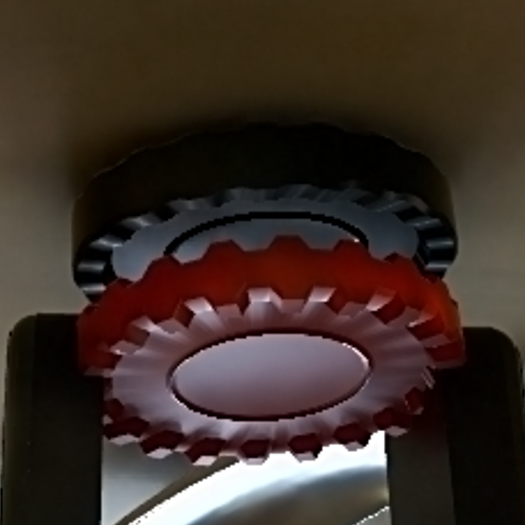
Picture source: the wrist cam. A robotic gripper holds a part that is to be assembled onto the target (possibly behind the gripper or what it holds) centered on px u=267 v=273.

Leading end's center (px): (266, 333)
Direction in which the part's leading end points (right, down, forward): [-0.09, -0.87, 0.49]
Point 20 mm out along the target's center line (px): (284, 510)
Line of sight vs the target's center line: 66.9°
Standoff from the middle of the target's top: 0.0047 m
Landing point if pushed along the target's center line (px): (262, 281)
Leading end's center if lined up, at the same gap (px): (271, 325)
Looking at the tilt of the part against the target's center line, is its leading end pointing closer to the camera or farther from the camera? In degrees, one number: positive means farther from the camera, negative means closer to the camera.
6.7
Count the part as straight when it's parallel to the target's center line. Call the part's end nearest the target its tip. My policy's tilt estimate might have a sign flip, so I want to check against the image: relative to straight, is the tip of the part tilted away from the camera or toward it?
The tip is tilted away from the camera.
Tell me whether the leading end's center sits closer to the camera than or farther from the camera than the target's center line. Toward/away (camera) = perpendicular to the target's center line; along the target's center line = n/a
Farther
